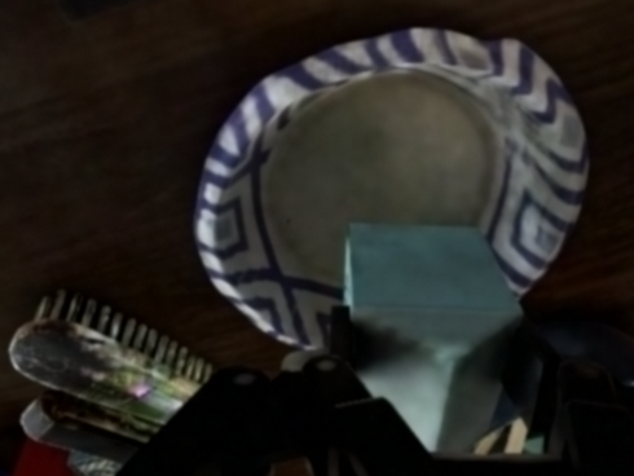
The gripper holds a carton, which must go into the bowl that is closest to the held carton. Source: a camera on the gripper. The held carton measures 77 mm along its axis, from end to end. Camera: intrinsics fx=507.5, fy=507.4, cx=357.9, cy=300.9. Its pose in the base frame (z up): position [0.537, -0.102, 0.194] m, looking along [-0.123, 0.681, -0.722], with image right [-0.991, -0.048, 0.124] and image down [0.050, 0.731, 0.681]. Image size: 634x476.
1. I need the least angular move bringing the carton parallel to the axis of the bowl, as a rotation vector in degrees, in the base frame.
[-7, -5, 0]
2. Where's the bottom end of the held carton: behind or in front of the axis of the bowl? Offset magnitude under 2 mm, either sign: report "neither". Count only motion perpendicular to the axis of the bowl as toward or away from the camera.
behind
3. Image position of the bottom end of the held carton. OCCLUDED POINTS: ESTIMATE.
(406, 279)
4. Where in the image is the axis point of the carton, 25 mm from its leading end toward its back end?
(414, 318)
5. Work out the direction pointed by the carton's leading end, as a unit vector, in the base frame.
[-0.09, 0.12, -0.99]
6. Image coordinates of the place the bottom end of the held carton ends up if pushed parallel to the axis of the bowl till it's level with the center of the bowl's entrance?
(403, 270)
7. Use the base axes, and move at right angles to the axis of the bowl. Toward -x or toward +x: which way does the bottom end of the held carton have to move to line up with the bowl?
+x
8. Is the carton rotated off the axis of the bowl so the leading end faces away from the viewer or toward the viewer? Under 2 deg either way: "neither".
away
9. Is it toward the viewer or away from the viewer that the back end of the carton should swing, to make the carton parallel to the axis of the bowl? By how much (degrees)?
8 deg away
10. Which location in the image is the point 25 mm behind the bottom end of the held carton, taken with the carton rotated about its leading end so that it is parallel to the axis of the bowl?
(419, 324)
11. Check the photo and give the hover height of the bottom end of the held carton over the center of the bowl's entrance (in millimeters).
6.1
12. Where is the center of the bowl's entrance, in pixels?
(396, 234)
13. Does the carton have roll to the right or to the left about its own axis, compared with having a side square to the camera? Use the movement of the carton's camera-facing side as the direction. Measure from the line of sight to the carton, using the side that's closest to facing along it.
right
